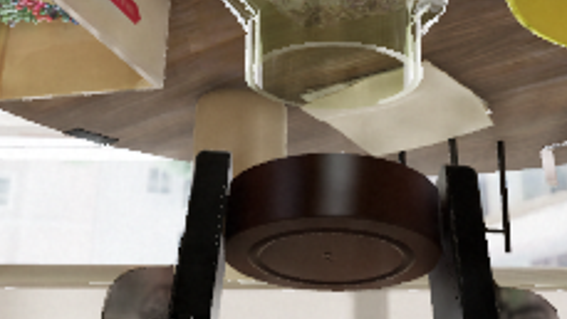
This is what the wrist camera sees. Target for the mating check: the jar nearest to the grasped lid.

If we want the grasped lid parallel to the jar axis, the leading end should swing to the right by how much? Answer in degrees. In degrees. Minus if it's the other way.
-1

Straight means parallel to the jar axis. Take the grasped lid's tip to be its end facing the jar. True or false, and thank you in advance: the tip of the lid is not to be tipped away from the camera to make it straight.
True

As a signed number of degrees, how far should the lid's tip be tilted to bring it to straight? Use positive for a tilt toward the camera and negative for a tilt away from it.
+10°

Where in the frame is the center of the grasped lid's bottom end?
x=331, y=201

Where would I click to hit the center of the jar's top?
x=333, y=79

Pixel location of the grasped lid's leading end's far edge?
x=331, y=240

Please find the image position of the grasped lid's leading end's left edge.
x=223, y=200

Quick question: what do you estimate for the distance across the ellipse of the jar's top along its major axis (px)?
175

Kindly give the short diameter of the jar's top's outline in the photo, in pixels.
68

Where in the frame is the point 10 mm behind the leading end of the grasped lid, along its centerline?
x=330, y=247

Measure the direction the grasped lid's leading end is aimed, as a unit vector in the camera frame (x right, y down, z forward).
[0.03, -0.87, 0.48]

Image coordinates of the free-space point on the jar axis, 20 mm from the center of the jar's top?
x=332, y=166

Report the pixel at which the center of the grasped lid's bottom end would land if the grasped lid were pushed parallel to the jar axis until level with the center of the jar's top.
x=332, y=78

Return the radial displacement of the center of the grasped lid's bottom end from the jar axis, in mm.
0.2
